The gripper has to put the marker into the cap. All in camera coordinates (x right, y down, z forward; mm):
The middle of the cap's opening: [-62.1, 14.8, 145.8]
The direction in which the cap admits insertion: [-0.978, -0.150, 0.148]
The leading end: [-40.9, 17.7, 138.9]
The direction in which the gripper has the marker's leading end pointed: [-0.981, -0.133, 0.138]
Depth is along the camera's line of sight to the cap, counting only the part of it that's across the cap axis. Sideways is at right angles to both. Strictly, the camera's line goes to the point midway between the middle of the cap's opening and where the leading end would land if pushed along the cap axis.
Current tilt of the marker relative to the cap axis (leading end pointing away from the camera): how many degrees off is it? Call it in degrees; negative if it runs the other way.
0

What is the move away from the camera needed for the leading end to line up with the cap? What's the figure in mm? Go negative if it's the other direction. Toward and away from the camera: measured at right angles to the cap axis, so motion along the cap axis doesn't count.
3.6

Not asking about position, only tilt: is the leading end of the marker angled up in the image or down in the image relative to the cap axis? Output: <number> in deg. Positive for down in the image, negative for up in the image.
1
